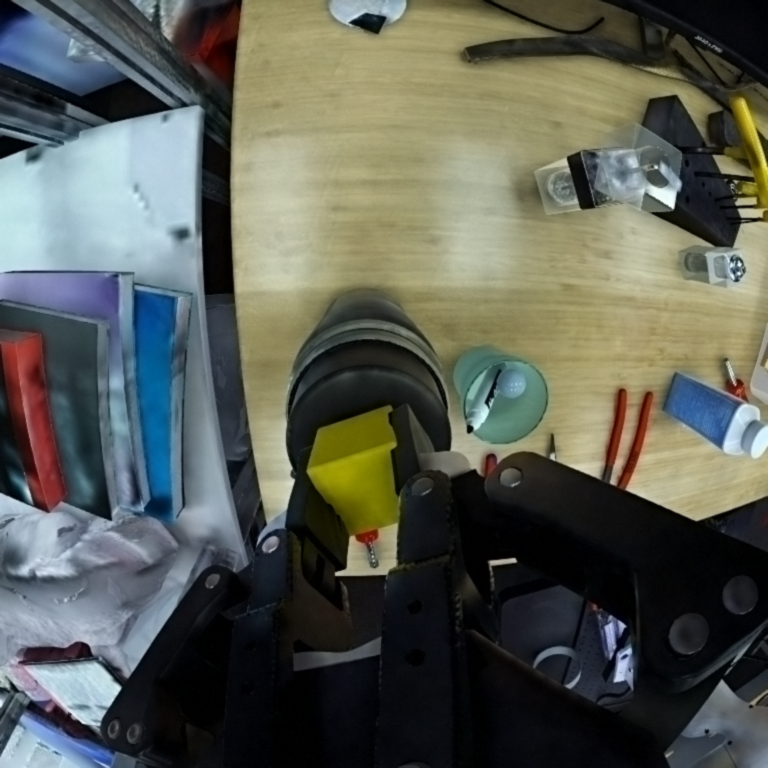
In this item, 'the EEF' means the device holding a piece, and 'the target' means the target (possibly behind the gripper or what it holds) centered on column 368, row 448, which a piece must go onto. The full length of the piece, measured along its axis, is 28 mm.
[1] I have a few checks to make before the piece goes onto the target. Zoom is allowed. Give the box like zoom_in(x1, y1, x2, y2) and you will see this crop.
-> zoom_in(230, 350, 530, 650)
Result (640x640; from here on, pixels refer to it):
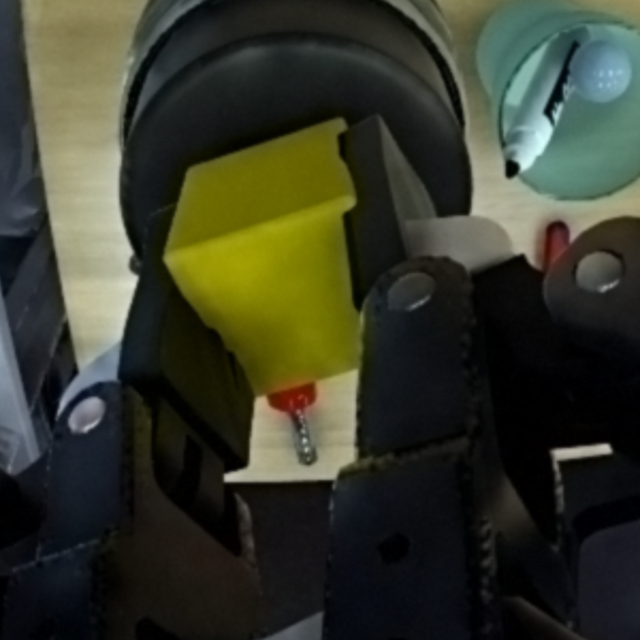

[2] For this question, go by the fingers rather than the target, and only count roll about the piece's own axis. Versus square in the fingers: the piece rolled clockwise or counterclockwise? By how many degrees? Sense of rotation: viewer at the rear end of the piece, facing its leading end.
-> 6 degrees clockwise

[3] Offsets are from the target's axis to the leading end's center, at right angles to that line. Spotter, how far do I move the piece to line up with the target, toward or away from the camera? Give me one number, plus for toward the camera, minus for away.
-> -5.3 mm

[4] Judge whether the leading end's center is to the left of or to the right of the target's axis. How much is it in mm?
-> 0.4 mm left

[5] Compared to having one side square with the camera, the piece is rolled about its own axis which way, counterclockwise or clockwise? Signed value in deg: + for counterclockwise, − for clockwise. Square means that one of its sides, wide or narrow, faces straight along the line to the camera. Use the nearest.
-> 20

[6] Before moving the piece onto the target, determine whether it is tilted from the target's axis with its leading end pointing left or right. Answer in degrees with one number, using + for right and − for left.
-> 0

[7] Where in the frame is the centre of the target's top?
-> [296, 211]

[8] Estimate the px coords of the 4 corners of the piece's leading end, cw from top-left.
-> [186, 166], [341, 110], [397, 250], [251, 299]

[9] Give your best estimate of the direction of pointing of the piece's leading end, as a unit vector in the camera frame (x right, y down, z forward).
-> [-0.05, -0.32, 0.95]

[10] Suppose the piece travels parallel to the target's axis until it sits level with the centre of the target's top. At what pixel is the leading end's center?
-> [293, 183]

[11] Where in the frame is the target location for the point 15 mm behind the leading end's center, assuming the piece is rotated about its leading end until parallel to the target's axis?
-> [295, 258]
